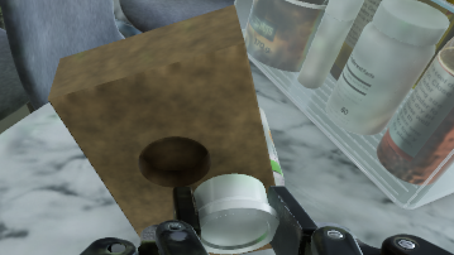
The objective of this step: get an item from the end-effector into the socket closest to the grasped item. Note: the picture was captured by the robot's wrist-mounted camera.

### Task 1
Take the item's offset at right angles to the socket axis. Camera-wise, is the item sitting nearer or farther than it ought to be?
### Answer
farther

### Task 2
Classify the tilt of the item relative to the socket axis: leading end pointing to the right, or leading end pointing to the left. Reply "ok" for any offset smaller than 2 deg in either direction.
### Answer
ok

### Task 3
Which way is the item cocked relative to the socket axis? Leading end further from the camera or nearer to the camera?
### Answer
nearer

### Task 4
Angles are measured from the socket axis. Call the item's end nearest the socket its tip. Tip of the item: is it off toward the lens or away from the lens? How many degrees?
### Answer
Toward the lens, 4.7°

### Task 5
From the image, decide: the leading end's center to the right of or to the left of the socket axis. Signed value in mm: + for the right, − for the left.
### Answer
20.6

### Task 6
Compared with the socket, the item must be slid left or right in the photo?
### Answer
Left
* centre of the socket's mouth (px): x=174, y=163
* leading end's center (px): x=228, y=195
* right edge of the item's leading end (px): x=265, y=192
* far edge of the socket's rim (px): x=178, y=187
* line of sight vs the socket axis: 46.1 deg
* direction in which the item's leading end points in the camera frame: [-0.03, -0.77, 0.64]
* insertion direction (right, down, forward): [-0.01, -0.72, 0.69]
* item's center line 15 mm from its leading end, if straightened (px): x=233, y=226
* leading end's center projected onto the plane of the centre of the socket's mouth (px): x=224, y=165
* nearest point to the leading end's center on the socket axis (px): x=175, y=193
